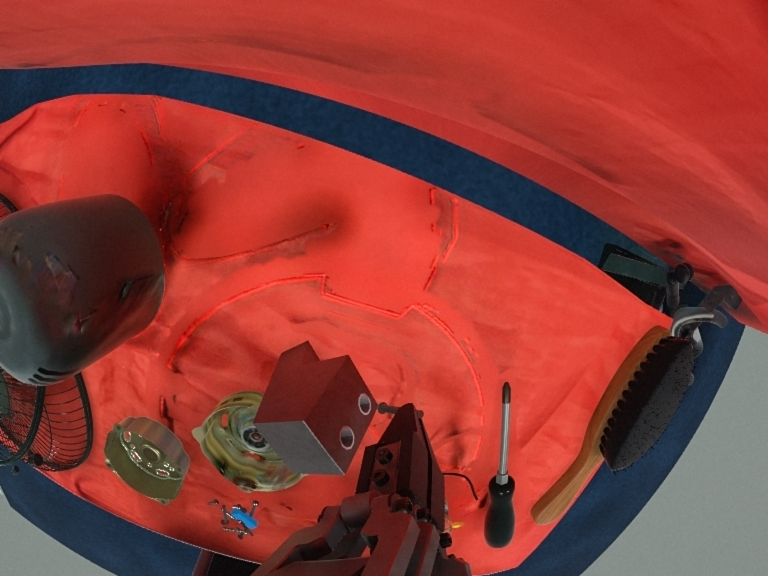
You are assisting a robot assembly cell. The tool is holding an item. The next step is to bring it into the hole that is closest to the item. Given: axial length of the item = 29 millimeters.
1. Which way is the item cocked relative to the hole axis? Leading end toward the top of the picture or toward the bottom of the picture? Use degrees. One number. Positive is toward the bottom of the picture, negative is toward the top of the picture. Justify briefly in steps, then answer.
Leading end at (380, 407)
20 mm back along its center line: (407, 412)
If it were straight, that would be at (415, 402)
The difference has a component of 8.2 px toward the bottom of the picture
At about 2.07 px/mm, that's 8.2 / 2.07 = 4.0 mm
Its tail end leans asin(4.0 / 20) = 12° that way, so its leading end points toward the top of the picture
=> -12
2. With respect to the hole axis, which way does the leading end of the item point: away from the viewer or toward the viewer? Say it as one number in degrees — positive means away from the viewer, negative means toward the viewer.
21
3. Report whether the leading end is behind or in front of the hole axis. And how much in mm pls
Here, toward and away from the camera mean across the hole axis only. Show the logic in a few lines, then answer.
Leading end at (380, 407), hole at (364, 404)
Gap along the axis ≈ 9.1 mm
Pushed straight in, it lands at (365, 409)
Its miss has a component of 0.1 px toward the viewer
Scale that way ≈ 1.05 px/mm
Offset = 0.1 / 1.05 = 0.1 mm
=> 0.1 mm in front
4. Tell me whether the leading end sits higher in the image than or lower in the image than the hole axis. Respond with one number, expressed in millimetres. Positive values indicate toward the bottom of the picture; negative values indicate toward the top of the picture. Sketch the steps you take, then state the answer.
Leading end at (380, 407), hole at (364, 404)
Gap along the axis ≈ 9.1 mm
Pushed straight in, it lands at (365, 409)
Its miss has a component of 5.5 px toward the bottom of the picture
Scale that way ≈ 1.88 px/mm
Offset = 5.5 / 1.88 = 2.9 mm
=> 2.9
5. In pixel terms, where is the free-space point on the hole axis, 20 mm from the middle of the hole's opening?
(398, 399)
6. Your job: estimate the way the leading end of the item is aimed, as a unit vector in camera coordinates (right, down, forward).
[-0.64, 0.15, 0.75]
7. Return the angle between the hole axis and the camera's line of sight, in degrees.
56
